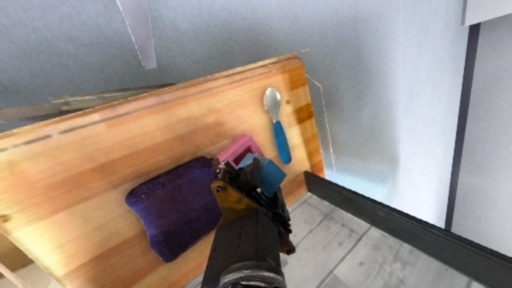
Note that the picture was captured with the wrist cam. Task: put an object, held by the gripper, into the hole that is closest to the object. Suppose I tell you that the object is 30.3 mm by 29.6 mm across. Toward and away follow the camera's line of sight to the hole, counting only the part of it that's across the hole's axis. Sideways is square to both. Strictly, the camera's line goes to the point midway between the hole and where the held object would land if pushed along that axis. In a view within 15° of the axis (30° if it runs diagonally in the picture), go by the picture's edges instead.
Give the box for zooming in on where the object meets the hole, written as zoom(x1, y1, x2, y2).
zoom(210, 110, 310, 210)
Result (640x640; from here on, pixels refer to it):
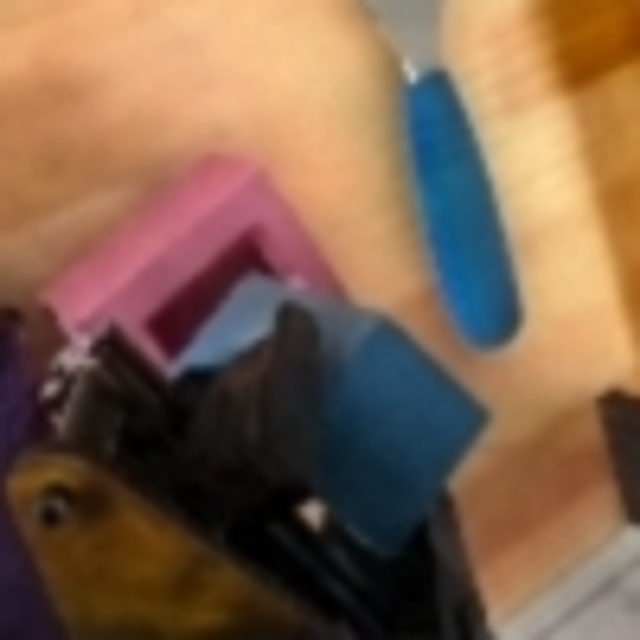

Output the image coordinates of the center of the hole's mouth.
[241, 326]

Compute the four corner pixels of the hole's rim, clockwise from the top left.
[140, 323], [258, 219], [333, 328], [225, 431]

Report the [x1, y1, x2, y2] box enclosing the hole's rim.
[140, 219, 333, 431]

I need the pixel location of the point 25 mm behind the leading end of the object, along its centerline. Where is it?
[301, 390]

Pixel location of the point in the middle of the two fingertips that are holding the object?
[315, 415]

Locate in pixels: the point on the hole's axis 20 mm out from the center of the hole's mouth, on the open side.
[285, 350]

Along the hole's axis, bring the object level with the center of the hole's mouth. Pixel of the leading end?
[243, 359]

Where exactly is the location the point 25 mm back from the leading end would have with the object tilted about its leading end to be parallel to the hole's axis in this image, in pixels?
[311, 400]

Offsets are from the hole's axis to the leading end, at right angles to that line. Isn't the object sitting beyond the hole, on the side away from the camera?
Yes

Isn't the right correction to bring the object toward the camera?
Yes

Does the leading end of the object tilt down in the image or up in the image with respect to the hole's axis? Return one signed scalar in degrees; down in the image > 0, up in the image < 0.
1

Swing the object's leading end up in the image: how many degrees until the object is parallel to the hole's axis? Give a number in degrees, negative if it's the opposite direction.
1

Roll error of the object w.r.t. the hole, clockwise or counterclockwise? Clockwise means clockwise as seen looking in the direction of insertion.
Counterclockwise

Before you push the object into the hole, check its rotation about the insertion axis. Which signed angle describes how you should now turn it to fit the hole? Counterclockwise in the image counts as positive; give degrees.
-10°

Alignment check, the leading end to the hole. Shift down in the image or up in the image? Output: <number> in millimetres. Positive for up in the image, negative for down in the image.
6.0

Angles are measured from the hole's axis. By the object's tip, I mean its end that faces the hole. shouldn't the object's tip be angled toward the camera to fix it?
yes

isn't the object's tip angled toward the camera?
no
